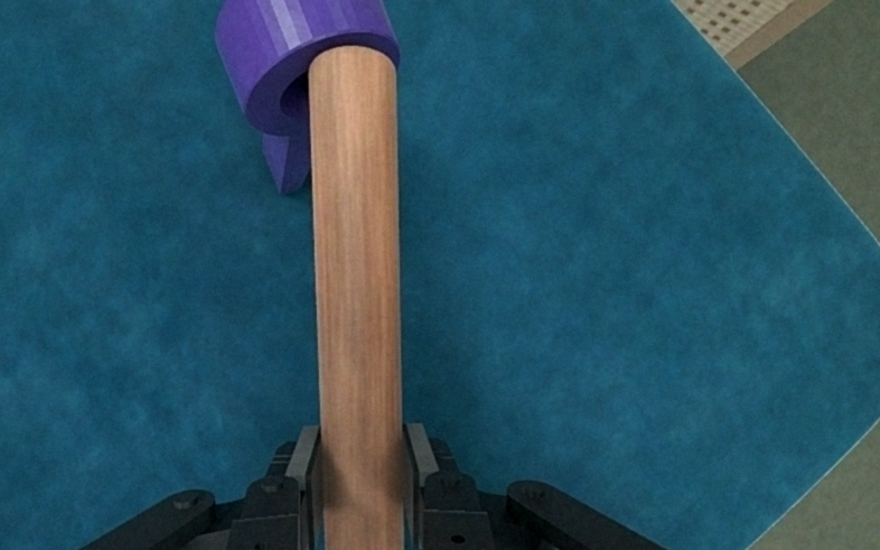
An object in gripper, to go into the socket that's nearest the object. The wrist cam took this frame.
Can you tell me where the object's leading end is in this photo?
(352, 65)
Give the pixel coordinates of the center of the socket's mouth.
(324, 91)
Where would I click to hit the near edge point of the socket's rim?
(313, 67)
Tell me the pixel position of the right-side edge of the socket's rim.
(368, 71)
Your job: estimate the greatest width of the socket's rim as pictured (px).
96 px
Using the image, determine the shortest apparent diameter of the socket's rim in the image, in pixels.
48 px
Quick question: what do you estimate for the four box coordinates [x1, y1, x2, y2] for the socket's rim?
[279, 59, 368, 118]
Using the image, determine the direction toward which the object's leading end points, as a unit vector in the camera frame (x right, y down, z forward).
[-0.02, -0.99, -0.10]
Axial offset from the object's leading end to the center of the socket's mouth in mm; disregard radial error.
4.8 mm
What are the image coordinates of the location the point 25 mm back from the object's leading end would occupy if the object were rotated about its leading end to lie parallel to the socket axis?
(384, 149)
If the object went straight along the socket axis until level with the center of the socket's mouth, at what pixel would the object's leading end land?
(346, 49)
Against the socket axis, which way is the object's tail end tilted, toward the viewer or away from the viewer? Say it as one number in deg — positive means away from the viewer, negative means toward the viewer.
0
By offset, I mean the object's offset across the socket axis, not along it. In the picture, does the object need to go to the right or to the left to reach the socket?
It needs to go to the left.
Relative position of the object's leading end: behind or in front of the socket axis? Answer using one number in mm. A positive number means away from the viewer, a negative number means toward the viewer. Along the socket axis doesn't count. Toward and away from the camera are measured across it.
-16.2
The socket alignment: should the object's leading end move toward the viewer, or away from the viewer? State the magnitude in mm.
away, 16.2 mm
